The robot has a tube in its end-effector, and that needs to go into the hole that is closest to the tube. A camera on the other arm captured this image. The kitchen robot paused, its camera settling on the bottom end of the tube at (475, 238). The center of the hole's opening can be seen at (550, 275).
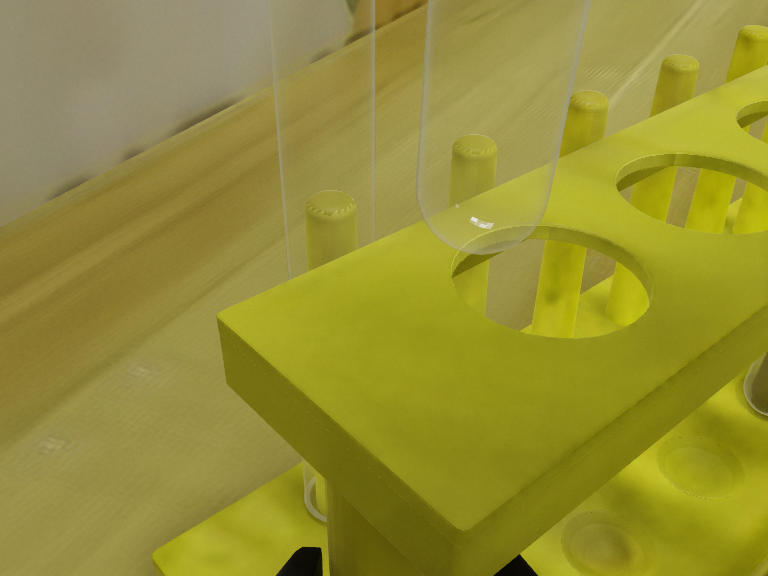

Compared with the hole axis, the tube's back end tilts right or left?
Right

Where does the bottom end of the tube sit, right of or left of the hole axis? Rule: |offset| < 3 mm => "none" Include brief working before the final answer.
Leading end at (475, 238), hole at (550, 275)
Gap along the axis ≈ 4.6 mm
Pushed straight in, it lands at (472, 272)
Its miss has a component of 77.4 px left
Scale that way ≈ 8.67 px/mm
Offset = 77.4 / 8.67 = 8.9 mm
So: Left

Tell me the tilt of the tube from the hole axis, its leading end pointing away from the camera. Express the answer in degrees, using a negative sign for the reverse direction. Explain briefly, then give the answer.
If it were straight, the tube would be seen about 59° from end-on
It's seen about 50° from end-on
Its back end leans 59 - 50 = 9° towards the camera, so its leading end points away from the camera
So: 9
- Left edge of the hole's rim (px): (451, 266)
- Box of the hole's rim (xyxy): [451, 225, 652, 337]
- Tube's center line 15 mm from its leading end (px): (490, 125)
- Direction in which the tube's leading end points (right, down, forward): [-0.03, 0.72, 0.70]
